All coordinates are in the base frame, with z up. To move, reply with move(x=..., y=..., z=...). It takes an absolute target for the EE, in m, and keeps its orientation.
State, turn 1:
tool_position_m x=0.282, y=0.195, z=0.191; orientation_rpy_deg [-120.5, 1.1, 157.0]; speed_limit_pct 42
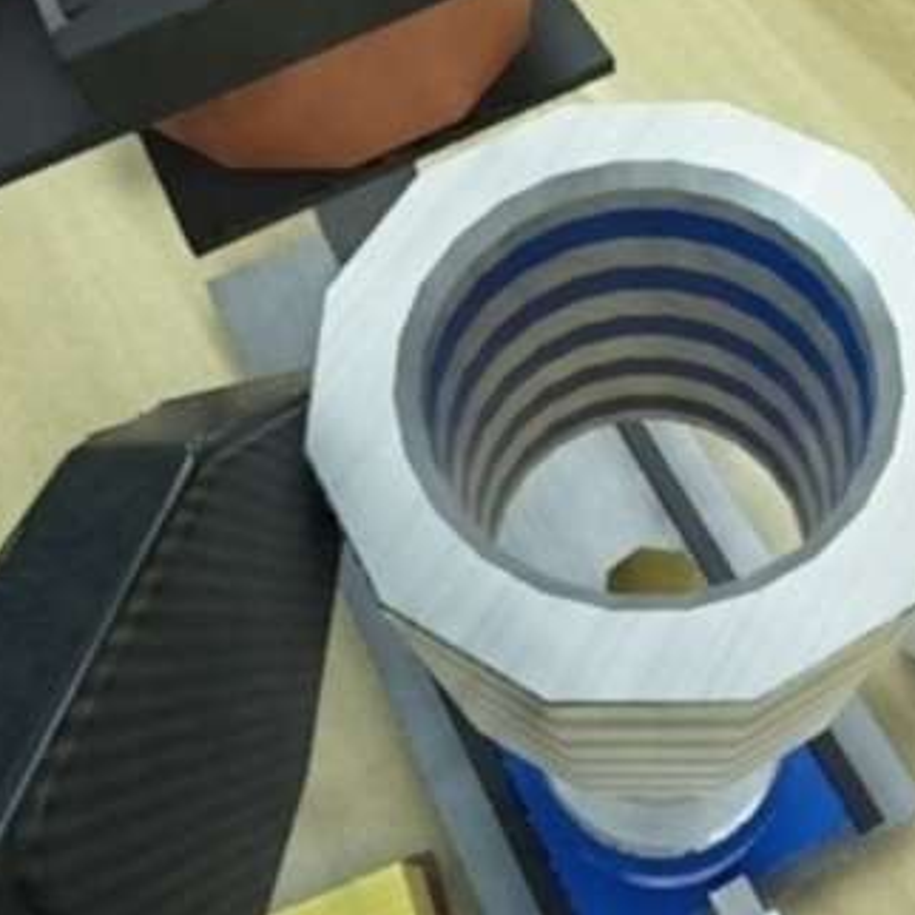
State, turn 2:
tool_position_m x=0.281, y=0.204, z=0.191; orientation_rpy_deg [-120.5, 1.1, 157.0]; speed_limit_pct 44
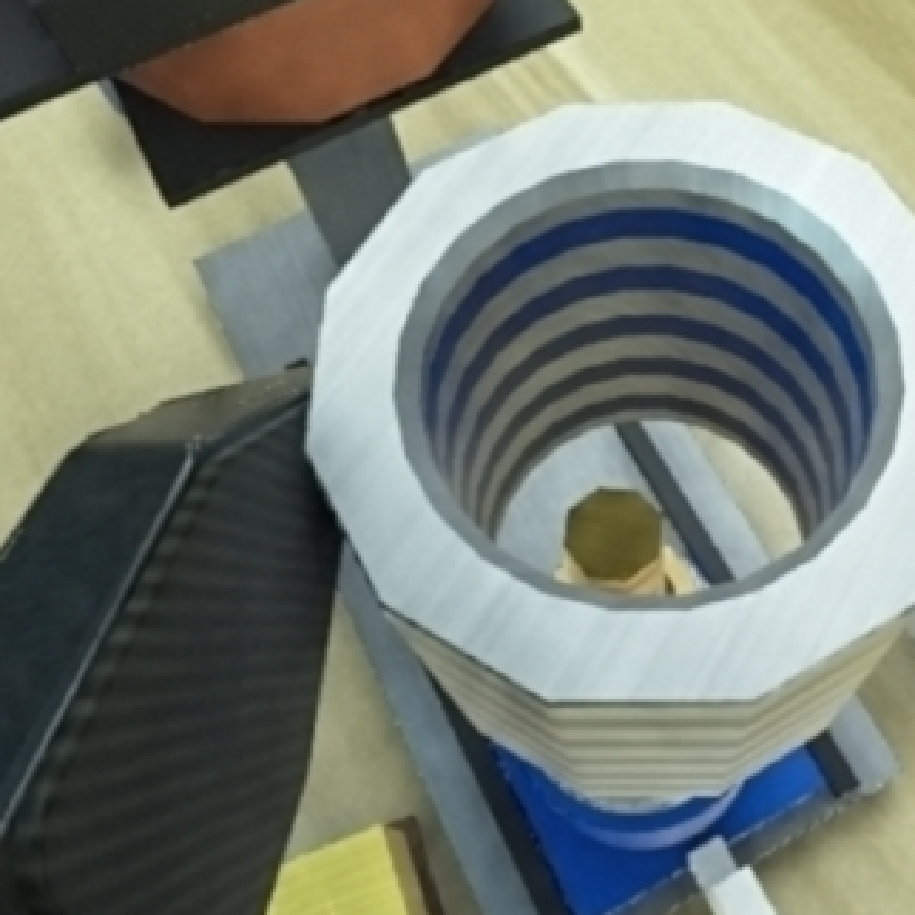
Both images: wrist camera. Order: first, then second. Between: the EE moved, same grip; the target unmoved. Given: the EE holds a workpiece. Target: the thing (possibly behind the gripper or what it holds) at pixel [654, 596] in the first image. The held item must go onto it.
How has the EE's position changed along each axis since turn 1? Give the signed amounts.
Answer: x=-0.001, y=0.009, z=0.000

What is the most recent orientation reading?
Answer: [-120.5, 1.1, 157.0]

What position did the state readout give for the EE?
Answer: x=0.281, y=0.204, z=0.191
